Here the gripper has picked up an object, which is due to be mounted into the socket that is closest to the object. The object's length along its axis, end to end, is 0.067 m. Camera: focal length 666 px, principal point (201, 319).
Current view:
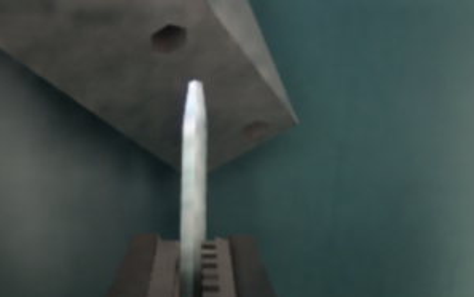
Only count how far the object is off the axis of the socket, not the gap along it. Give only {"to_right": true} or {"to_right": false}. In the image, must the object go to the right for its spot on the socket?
{"to_right": false}

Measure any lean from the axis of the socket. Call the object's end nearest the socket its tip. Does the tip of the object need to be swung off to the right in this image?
No.

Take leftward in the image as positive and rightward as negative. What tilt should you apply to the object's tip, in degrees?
18°

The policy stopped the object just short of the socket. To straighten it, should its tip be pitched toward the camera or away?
Its tip should be pitched toward the camera.

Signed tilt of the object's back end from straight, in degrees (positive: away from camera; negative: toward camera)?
-6°
